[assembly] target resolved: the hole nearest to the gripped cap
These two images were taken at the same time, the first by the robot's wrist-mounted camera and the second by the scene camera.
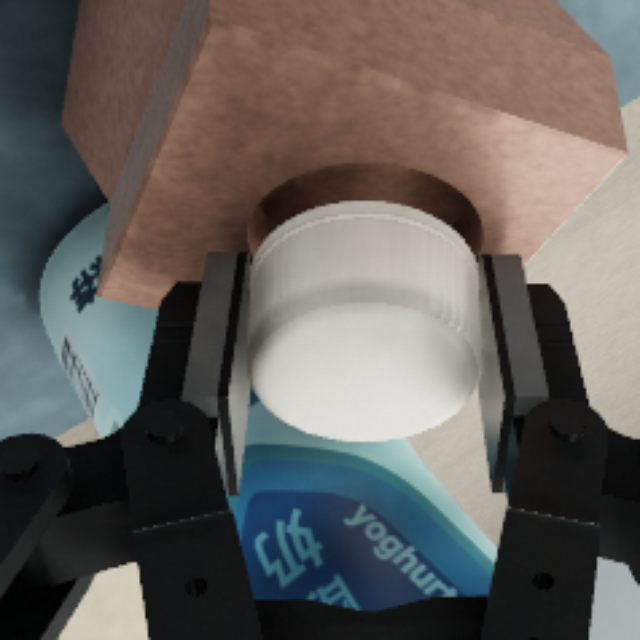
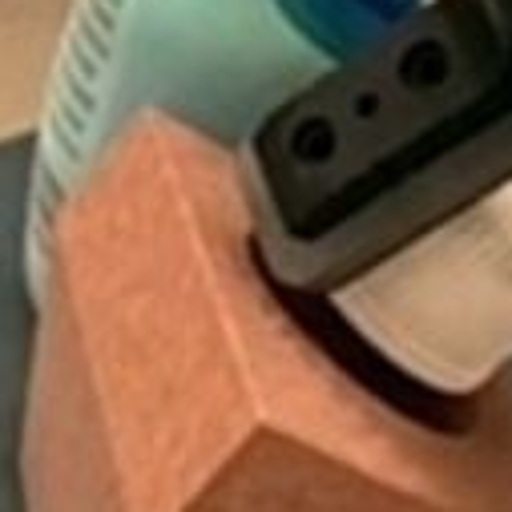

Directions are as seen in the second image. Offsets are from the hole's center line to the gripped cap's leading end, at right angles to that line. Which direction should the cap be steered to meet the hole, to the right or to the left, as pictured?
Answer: It should be steered to the right.
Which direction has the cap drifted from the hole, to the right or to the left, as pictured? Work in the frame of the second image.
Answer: It has drifted to the left.
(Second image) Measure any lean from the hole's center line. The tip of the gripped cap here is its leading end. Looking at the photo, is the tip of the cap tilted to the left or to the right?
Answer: To the left.
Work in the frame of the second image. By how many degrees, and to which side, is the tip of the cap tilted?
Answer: 7° to the left
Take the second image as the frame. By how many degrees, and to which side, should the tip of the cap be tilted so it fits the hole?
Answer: 7° to the right
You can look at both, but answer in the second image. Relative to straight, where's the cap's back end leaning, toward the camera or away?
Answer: It's leaning toward the camera.
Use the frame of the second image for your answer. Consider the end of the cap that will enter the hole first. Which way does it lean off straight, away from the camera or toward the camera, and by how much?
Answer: Away from the camera, 4°
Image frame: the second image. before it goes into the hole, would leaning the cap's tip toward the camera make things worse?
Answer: no
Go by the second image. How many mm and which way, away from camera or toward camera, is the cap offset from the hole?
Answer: 2.4 mm away from the camera.
